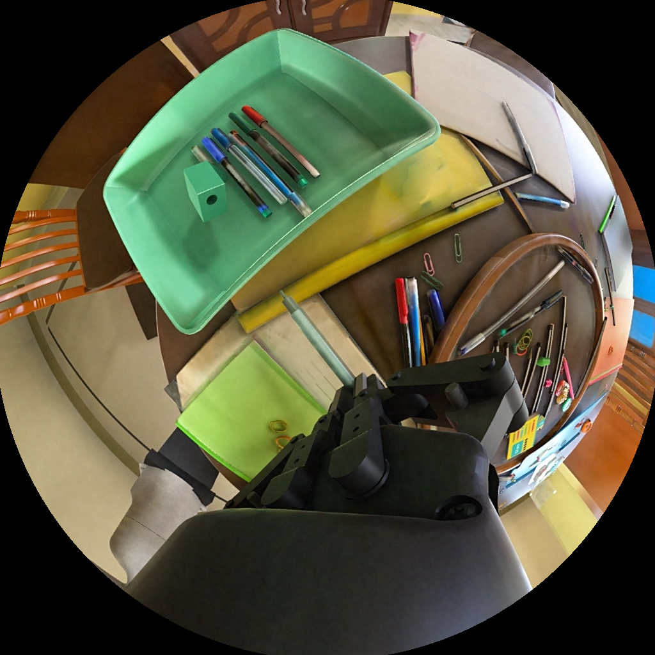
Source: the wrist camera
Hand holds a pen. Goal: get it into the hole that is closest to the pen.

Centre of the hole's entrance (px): (211, 199)
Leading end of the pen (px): (280, 290)
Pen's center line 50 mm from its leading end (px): (325, 349)
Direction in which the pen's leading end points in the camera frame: [-0.61, -0.79, 0.02]
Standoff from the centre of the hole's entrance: 102 mm
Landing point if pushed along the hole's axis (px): (218, 202)
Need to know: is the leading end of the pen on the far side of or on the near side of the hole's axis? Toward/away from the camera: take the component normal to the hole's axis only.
Far side
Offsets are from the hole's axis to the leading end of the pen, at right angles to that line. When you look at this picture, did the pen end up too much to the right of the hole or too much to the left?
right
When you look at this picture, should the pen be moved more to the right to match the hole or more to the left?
left
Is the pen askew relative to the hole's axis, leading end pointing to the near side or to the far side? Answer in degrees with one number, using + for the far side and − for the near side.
-4
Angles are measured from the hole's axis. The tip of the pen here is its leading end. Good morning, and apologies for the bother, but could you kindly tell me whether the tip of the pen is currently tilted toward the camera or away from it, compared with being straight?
Toward
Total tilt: 4 degrees
